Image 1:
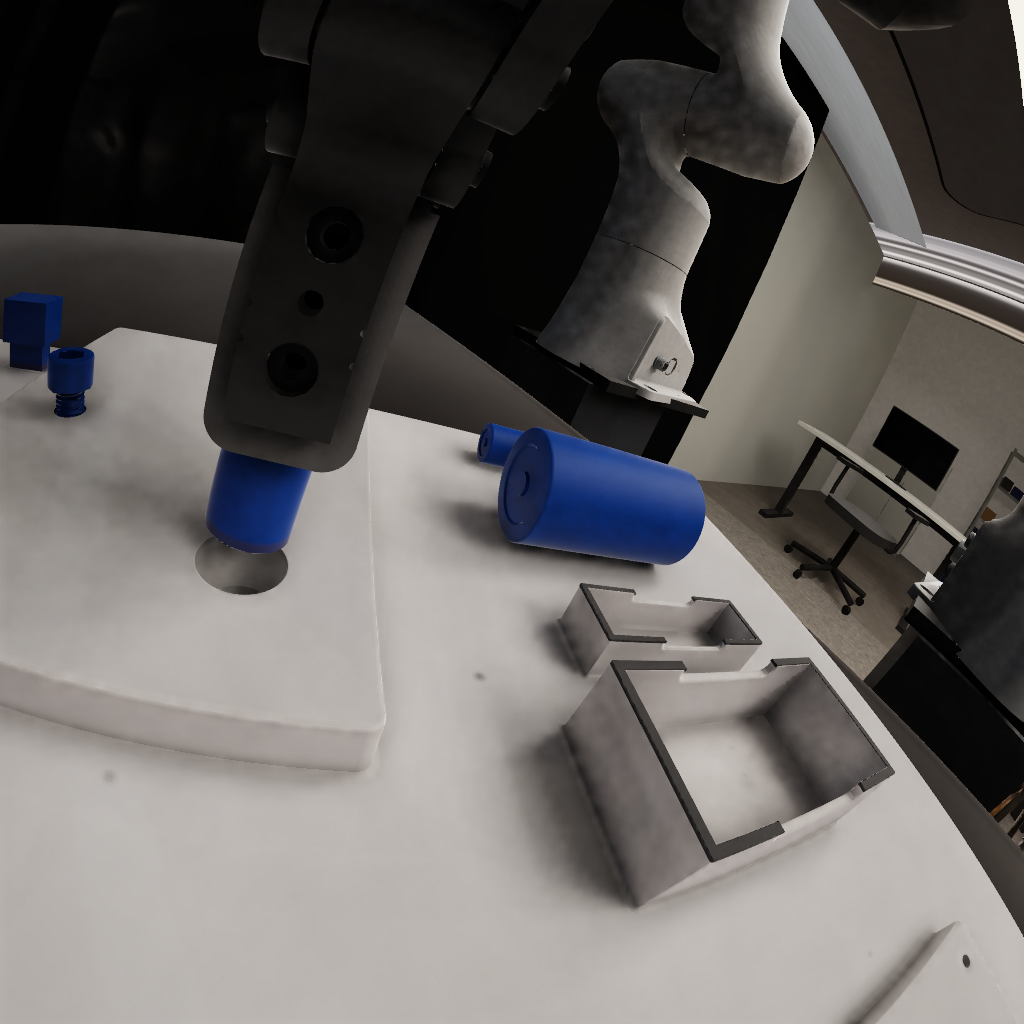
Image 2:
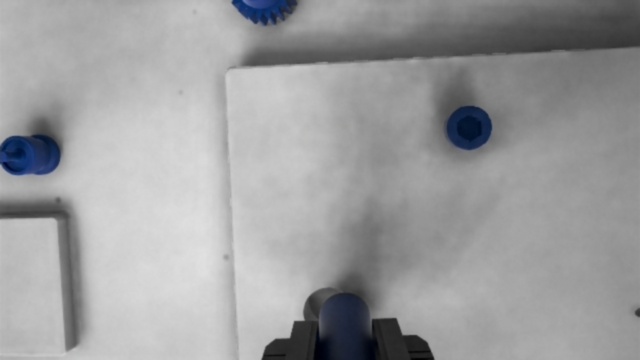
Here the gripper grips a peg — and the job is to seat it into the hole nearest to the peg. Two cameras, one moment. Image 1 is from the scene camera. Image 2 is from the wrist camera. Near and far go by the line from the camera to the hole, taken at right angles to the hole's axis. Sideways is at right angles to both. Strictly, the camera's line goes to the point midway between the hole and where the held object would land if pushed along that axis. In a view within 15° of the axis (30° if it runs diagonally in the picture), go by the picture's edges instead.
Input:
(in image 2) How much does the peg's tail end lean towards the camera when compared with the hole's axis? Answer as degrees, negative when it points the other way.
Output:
-7
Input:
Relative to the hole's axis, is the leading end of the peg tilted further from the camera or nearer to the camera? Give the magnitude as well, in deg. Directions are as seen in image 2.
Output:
Nearer, 7°
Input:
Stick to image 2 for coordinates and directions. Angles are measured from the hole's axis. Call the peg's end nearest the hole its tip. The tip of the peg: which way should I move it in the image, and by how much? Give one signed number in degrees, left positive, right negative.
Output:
-6°
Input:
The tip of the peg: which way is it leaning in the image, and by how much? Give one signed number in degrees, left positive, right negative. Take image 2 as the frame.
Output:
6°
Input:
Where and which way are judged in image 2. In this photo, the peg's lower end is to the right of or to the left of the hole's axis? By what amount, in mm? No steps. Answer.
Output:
Right, 5 mm
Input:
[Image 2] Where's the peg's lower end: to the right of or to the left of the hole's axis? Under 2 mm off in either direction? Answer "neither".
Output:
Right
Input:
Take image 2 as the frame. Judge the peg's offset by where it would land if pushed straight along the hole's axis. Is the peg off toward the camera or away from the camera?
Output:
toward the camera
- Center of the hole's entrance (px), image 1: (241, 560)
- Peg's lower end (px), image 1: (246, 527)
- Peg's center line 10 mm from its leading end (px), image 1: (260, 479)
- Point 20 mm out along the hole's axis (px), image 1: (251, 459)
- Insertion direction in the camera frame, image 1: [-0.36, 0.82, 0.44]
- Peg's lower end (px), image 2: (344, 315)
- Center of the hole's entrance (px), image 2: (329, 312)
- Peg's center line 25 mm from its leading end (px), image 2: (346, 356)
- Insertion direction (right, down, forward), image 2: [0.11, -0.07, 0.99]
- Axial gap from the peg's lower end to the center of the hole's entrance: 3 mm
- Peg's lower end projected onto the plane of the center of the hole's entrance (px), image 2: (345, 312)
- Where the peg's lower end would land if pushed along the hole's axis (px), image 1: (245, 542)
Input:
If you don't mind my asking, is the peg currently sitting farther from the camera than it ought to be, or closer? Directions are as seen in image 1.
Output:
farther
